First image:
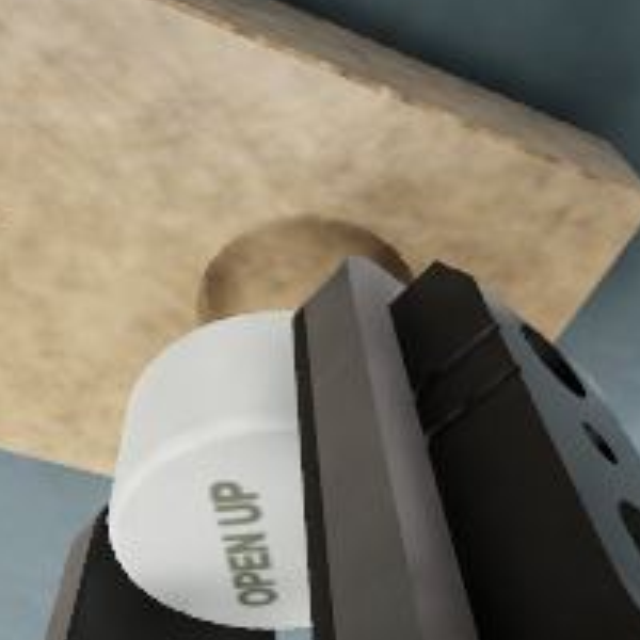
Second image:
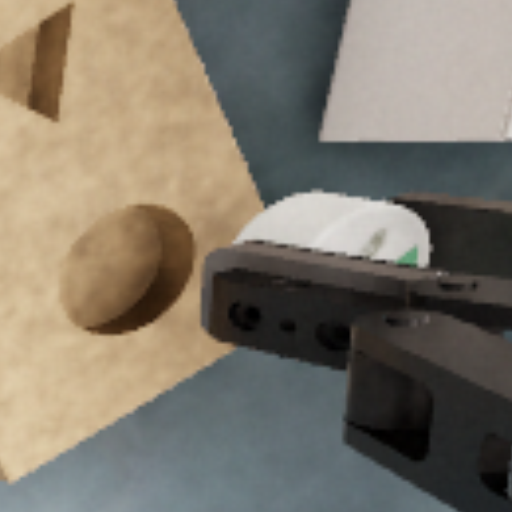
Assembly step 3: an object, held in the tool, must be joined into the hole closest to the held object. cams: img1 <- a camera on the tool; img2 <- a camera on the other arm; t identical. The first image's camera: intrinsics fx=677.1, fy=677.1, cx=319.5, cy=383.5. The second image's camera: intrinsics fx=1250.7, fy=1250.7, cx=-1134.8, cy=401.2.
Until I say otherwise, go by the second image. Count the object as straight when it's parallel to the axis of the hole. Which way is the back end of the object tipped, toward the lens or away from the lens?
Away from the lens
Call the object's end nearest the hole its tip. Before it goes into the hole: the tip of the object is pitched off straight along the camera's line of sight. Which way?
Toward the lens
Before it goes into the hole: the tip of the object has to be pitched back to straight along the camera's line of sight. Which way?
Away from the lens
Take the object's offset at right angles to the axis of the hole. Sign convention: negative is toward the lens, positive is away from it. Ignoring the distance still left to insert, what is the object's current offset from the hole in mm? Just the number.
1.1
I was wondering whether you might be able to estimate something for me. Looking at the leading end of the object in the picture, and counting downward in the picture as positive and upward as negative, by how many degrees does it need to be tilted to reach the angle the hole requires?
+3°
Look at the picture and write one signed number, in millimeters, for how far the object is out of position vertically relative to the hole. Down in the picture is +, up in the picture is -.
-7.7 mm
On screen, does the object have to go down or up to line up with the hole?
Down
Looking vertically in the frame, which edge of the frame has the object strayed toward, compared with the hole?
The top edge
